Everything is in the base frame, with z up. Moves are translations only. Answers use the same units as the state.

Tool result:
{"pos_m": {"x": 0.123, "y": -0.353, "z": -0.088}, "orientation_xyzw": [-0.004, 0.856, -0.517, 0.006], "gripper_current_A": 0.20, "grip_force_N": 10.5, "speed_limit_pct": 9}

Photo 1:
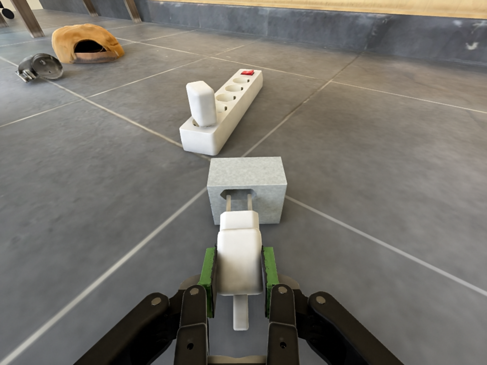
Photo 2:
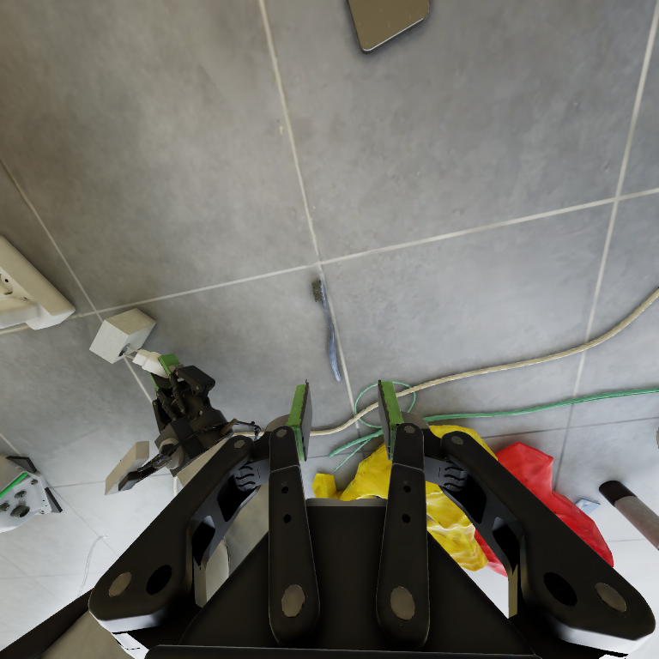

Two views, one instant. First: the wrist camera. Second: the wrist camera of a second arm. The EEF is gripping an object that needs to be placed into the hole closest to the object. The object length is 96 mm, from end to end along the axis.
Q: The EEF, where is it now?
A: {"x": 0.123, "y": -0.353, "z": -0.088}

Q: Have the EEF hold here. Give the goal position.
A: {"x": 0.123, "y": -0.353, "z": -0.088}

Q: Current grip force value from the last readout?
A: 10.5 N
